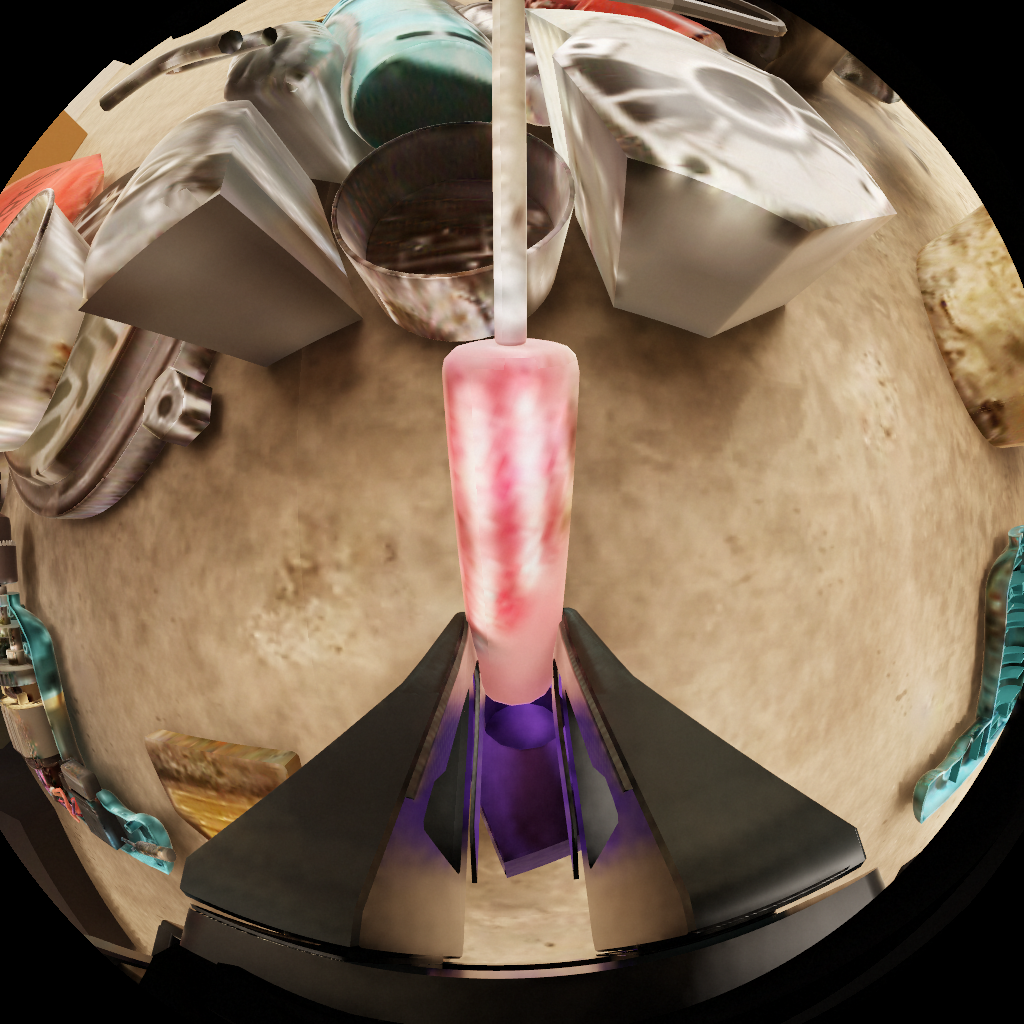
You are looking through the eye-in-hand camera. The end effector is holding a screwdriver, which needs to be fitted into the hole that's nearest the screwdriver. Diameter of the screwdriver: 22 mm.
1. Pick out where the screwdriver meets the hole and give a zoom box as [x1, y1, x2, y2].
[350, 340, 790, 780]
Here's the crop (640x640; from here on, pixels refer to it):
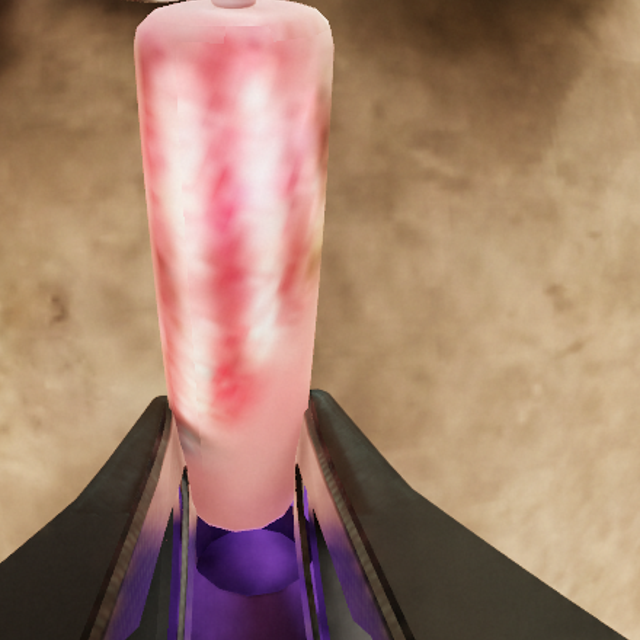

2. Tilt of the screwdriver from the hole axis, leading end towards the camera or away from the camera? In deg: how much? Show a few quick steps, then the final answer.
Leading end at (239, 489)
50 mm back along its center line: (237, 266)
If it were straight, that would be at (231, 252)
The difference has a component of 13.8 px towards the camera
At about 3.59 px/mm, that's 13.8 / 3.59 = 3.8 mm
Its tail end leans asin(3.8 / 50) = 4° that way, so its leading end points away from the camera
Answer: away, 4°

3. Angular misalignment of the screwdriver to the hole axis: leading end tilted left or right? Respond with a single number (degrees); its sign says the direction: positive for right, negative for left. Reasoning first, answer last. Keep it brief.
Leading end at (239, 489)
50 mm back along its center line: (237, 266)
If it were straight, that would be at (231, 252)
The difference has a component of 6.0 px right
At about 7.44 px/mm, that's 6.0 / 7.44 = 0.8 mm
Its tail end leans asin(0.8 / 50) = 1° that way, so its leading end points left
Answer: -1

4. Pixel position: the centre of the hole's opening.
(252, 542)

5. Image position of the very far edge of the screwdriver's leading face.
(239, 447)

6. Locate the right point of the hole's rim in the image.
(316, 539)

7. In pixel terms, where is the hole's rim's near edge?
(254, 596)

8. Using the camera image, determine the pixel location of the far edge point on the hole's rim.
(251, 494)

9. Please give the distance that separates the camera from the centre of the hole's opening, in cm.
13.0 cm

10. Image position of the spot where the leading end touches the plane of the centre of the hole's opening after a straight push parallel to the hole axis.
(241, 543)

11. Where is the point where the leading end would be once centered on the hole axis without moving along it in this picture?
(252, 488)
